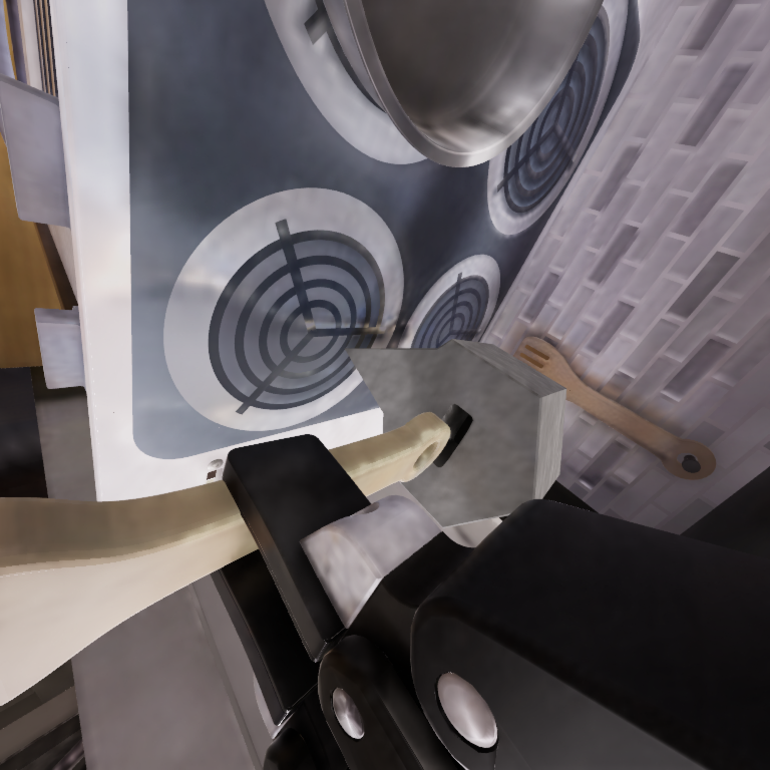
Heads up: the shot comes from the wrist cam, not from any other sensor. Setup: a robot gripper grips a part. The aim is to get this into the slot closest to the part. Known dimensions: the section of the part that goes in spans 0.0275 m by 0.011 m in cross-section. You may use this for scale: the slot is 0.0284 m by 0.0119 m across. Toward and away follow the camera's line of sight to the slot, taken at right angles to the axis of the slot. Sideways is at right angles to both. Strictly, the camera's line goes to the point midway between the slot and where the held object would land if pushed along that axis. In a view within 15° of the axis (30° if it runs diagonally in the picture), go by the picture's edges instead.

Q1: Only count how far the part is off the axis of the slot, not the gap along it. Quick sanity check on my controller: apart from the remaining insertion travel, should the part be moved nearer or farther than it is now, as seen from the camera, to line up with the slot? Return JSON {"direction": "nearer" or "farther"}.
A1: {"direction": "nearer"}
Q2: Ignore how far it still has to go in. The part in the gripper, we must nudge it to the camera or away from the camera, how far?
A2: To the camera, 2.3 mm.
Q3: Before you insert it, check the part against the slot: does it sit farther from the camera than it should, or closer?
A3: Farther
